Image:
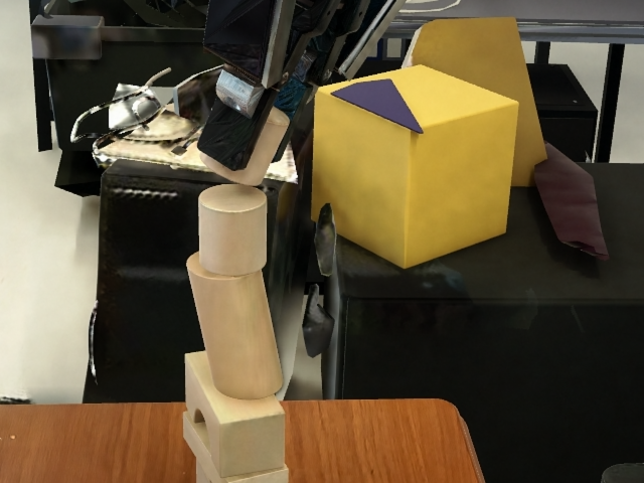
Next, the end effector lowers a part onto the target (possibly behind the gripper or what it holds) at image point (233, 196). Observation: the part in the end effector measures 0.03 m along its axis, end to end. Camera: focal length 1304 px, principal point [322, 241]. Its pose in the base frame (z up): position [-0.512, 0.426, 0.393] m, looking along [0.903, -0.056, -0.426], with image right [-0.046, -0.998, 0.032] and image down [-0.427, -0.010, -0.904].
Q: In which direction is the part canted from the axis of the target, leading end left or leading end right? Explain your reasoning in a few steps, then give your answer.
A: Leading end at [230, 169]
10 mm back along its center line: [239, 148]
If it were straight, that would be at [230, 146]
The difference has a component of 9.6 px right
At about 2.4 px/mm, that's 9.6 / 2.4 = 4.0 mm
Its top leans asin(4.0 / 10) = 24° that way, so its leading end points left
=> left

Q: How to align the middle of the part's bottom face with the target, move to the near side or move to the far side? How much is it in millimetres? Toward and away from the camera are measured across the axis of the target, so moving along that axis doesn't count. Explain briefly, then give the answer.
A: Leading end at [230, 169], target at [233, 196]
Gap along the axis ≈ 8.0 mm
Pushed straight on, it lands at [230, 186]
Its miss has a component of 10.3 px to the far side
Scale that way ≈ 0.93 px/mm
Offset = 10.3 / 0.93 = 11.1 mm
=> 11.1 mm to the near side

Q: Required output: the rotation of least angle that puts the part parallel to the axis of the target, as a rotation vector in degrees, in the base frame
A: [-23, -3, 0]

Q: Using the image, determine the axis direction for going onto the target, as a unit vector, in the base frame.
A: [0.00, 0.00, -1.00]

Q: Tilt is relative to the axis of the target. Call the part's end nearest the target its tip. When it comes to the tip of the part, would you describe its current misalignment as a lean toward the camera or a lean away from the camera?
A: Toward

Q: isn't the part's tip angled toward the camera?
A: yes

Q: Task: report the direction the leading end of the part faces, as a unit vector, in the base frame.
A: [-0.04, 0.40, -0.92]
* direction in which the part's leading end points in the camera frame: [-0.43, 0.84, 0.33]
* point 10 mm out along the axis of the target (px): [233, 174]
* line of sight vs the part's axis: 72 degrees
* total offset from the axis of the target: 11.1 mm
